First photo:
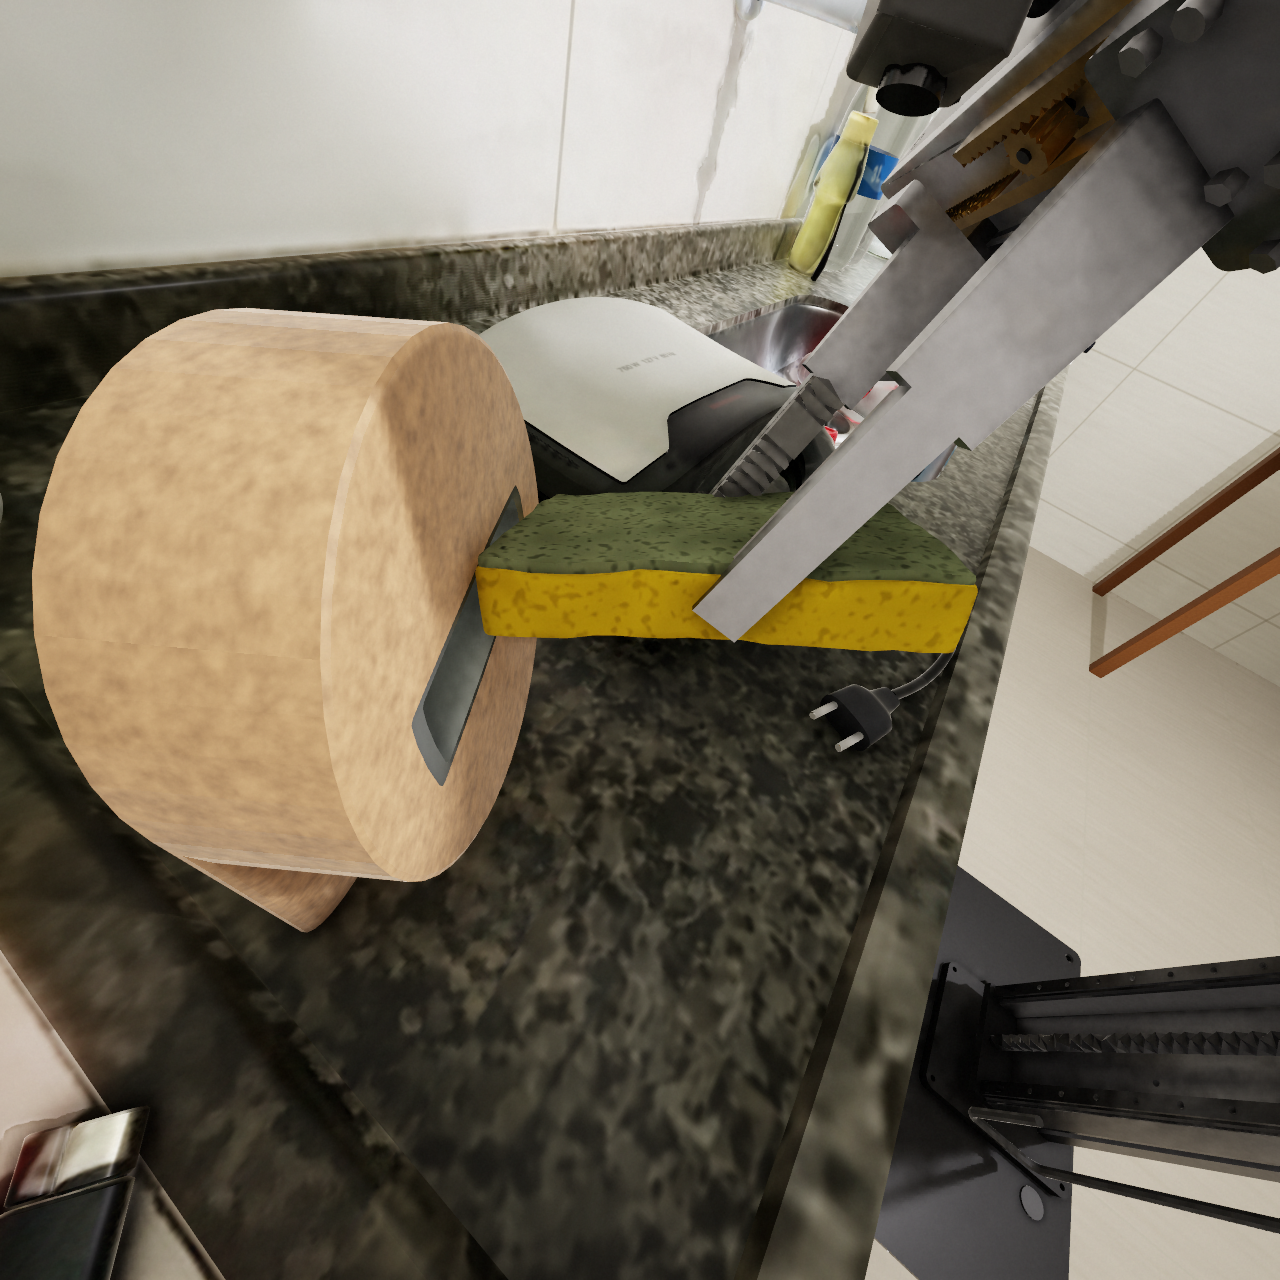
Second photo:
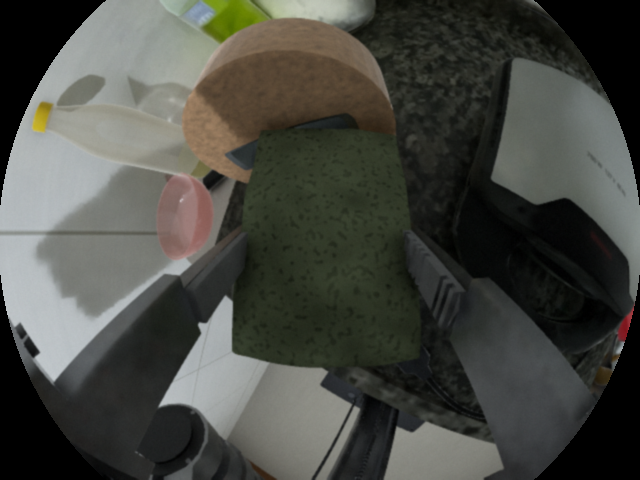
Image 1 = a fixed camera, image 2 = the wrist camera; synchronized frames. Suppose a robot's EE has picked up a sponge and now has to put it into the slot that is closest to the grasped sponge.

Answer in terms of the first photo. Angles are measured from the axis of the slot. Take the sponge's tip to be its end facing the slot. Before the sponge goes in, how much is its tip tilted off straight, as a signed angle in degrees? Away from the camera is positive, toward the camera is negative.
+2.9°
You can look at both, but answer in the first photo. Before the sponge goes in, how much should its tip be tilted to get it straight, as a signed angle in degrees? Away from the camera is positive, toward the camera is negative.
-2.9°
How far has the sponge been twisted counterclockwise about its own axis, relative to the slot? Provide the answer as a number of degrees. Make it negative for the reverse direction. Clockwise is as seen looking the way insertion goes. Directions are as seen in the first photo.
-21.3
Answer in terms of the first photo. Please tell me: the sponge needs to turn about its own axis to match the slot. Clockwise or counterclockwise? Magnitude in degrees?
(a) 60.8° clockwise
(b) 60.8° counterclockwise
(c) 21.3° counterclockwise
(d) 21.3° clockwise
c
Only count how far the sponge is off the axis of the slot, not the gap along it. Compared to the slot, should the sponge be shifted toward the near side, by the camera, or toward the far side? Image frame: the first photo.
Toward the near side, 18.4 mm.
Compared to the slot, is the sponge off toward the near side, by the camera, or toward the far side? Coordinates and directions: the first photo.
Toward the far side, 18.4 mm.
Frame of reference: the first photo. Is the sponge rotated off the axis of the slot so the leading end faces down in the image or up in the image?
Down
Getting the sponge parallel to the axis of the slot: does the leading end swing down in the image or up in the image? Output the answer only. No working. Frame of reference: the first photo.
Up
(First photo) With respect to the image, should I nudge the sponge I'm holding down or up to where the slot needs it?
down
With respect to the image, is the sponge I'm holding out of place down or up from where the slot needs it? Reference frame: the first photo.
up
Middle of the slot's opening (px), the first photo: [484, 611]
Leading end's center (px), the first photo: [522, 549]
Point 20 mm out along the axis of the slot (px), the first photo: [561, 618]
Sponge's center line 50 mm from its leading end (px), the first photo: [694, 554]
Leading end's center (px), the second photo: [327, 138]
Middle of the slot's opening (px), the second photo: [287, 144]
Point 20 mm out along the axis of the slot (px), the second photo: [284, 172]
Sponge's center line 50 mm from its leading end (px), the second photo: [326, 223]
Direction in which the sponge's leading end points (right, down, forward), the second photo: [0.02, -0.96, 0.28]
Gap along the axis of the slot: 3.9 mm
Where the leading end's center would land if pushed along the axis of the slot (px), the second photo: [327, 133]
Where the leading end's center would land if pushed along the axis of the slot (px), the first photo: [509, 548]
